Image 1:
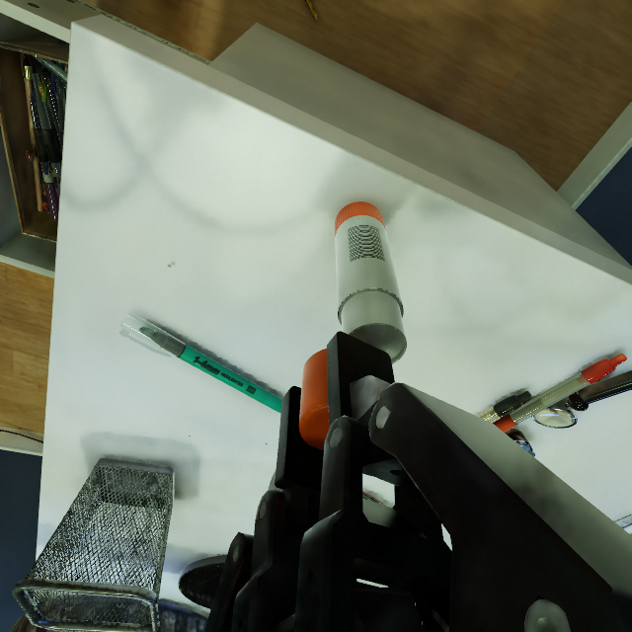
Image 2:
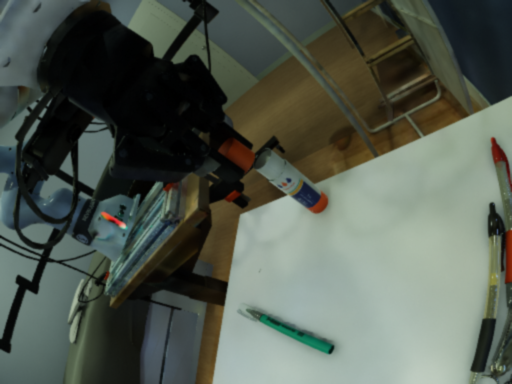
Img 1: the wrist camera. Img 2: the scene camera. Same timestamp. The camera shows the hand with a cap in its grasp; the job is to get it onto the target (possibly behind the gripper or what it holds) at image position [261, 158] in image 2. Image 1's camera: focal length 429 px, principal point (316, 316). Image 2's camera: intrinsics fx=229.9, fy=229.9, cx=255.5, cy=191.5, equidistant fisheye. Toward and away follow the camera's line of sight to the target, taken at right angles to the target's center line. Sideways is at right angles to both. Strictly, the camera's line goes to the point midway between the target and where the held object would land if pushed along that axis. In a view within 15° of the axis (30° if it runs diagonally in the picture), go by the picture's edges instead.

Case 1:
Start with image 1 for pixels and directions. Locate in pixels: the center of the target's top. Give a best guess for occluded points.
(374, 347)

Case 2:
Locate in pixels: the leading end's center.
(340, 373)

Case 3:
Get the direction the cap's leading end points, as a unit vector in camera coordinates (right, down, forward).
[0.03, -0.61, 0.79]

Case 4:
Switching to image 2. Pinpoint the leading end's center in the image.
(245, 164)

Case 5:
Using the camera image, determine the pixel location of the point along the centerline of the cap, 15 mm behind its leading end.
(232, 155)

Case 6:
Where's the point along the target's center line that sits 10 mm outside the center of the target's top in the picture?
(254, 152)

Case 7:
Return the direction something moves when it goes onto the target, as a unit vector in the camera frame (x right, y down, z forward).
[0.71, 0.46, 0.53]

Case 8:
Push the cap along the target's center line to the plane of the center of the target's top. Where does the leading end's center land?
(253, 170)

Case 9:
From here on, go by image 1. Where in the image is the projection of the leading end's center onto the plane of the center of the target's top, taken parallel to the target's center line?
(339, 353)

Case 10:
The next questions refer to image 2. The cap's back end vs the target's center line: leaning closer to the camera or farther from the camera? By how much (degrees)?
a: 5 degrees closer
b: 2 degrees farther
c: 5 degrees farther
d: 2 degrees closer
b

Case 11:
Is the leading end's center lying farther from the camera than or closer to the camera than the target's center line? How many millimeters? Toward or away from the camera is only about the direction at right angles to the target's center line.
0.5 mm farther

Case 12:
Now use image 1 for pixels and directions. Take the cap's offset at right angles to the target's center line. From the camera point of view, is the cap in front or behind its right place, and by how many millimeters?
Behind, 2.2 mm

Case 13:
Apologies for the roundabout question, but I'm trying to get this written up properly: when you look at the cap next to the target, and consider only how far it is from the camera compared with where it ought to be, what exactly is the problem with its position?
It's too far from the camera
